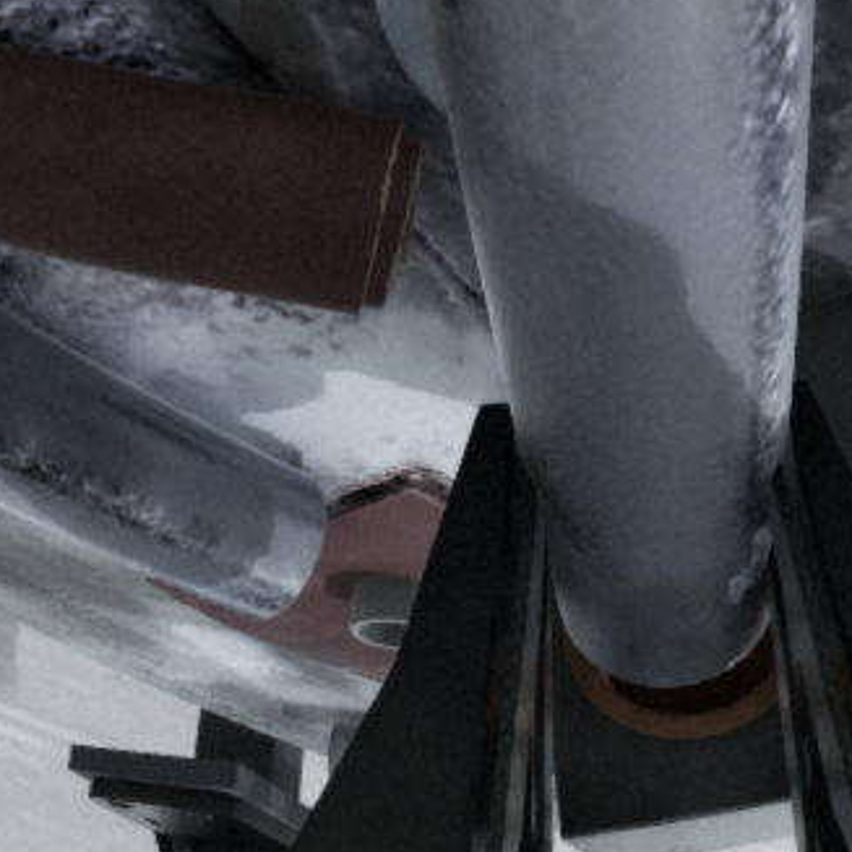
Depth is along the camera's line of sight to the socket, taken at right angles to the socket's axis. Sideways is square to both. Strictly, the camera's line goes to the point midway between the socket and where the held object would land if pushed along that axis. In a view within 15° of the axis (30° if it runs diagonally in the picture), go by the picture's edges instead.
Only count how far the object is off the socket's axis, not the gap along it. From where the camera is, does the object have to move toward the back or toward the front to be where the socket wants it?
back
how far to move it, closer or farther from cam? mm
farther, 1.7 mm
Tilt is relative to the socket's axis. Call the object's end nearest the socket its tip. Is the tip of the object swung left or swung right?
It's swung left.
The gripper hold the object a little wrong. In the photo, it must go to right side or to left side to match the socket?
Right side
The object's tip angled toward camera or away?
toward
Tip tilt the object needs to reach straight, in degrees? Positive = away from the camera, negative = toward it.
+3°
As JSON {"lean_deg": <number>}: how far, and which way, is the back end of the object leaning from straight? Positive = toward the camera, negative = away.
{"lean_deg": -3}
